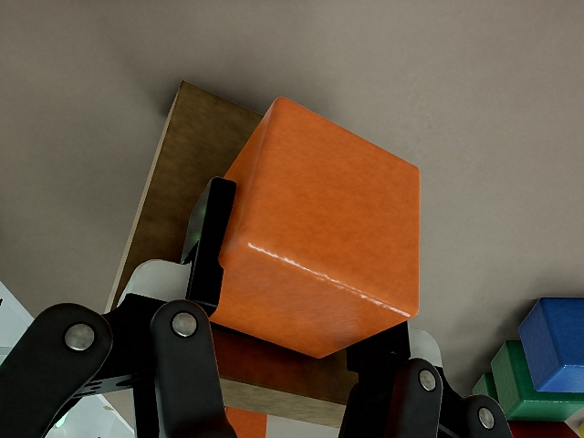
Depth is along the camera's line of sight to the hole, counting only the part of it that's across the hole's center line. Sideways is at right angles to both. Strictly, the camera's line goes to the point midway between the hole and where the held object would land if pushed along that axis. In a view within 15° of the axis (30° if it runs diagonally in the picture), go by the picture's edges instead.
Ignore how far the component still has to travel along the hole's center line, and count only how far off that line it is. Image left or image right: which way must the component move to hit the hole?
Image right
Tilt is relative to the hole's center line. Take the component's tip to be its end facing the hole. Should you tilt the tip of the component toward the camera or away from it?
toward
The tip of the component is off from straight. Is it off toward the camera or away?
away
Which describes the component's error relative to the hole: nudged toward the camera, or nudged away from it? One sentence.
It's nudged toward the camera.
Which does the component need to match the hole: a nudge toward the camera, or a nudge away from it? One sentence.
It needs a nudge away from the camera.
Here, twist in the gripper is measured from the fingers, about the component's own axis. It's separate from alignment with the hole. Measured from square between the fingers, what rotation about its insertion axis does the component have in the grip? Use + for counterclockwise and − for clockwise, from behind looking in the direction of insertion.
-6°
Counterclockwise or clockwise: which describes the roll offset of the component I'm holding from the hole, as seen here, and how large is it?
Clockwise, 5°.
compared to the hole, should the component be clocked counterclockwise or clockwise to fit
counterclockwise
